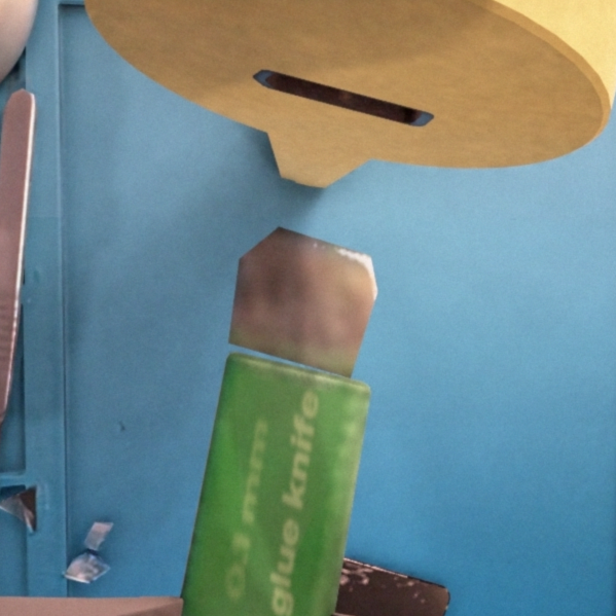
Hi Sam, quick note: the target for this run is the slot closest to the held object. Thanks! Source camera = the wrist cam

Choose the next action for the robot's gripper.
Shift the held object 1.4 mm left and 9.1 mm to the far side. Then slide it straight in.
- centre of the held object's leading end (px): [321, 235]
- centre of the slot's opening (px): [342, 99]
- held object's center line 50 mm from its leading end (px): [255, 581]
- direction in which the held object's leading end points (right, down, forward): [0.19, -0.98, 0.00]
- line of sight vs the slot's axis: 73°
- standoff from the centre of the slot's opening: 22.2 mm
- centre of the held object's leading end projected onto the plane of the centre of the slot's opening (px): [356, 81]
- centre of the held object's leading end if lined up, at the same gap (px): [311, 237]
